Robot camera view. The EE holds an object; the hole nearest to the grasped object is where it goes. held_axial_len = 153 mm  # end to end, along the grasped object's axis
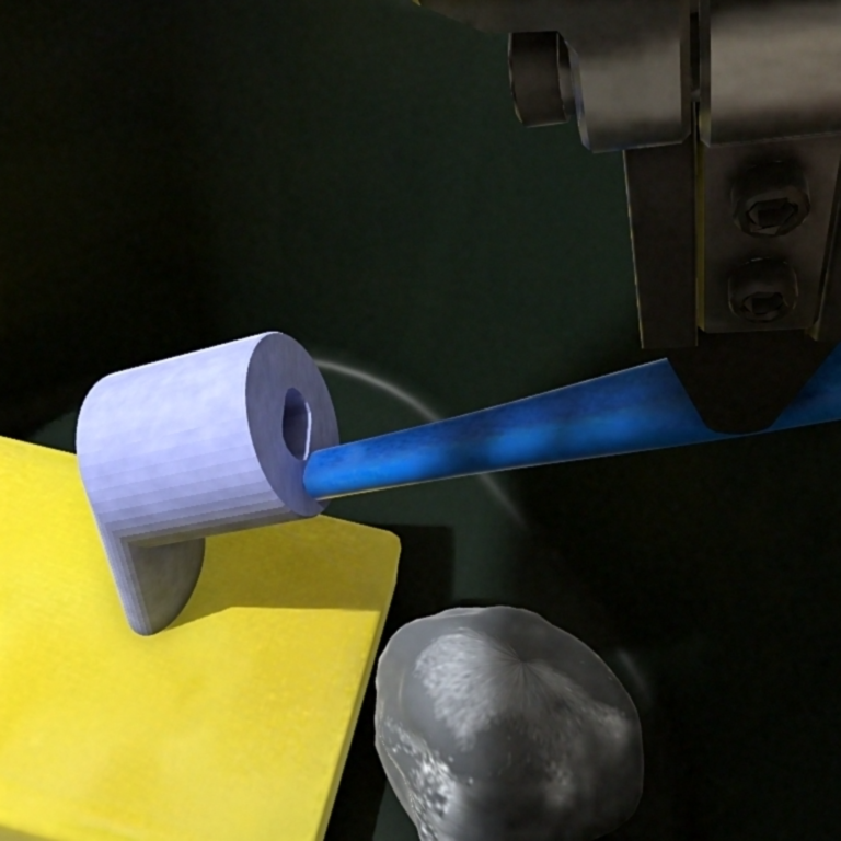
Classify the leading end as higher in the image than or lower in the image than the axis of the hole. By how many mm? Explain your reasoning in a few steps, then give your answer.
Leading end at (310, 477), hole at (297, 423)
Gap along the axis ≈ 0.6 mm
Pushed straight in, it lands at (307, 477)
Its miss has a component of 54.9 px toward the bottom of the picture
Scale that way ≈ 5.59 px/mm
Offset = 54.9 / 5.59 = 9.8 mm
=> lower, 9.8 mm
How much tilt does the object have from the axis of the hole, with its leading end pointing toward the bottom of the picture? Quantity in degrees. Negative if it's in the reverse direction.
1
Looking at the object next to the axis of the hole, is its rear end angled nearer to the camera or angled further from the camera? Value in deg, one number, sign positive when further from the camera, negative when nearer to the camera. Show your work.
If it were straight, the object would be seen about 63° from end-on
It's seen about 50° from end-on
Its rear end leans 63 - 50 = 13° nearer to the camera, so its leading end points further from the camera
=> -13
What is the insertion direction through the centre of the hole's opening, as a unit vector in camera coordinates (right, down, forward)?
[-0.92, 0.20, 0.33]
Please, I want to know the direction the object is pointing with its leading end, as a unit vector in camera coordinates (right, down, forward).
[-0.82, 0.20, 0.54]
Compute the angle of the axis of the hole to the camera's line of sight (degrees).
63 degrees
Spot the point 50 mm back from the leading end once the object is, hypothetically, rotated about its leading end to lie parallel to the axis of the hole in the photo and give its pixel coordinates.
(586, 422)
